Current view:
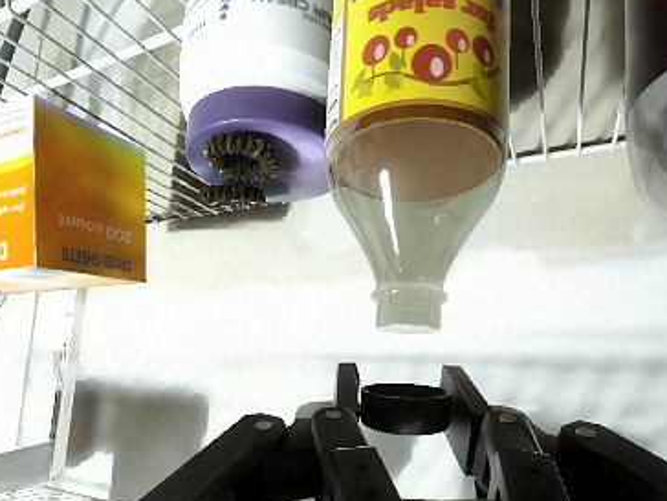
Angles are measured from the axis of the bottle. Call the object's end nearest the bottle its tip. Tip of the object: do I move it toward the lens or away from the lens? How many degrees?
Away from the lens, 10°
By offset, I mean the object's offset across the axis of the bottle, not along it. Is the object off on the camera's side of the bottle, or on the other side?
the camera's side
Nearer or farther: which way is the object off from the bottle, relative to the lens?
Nearer
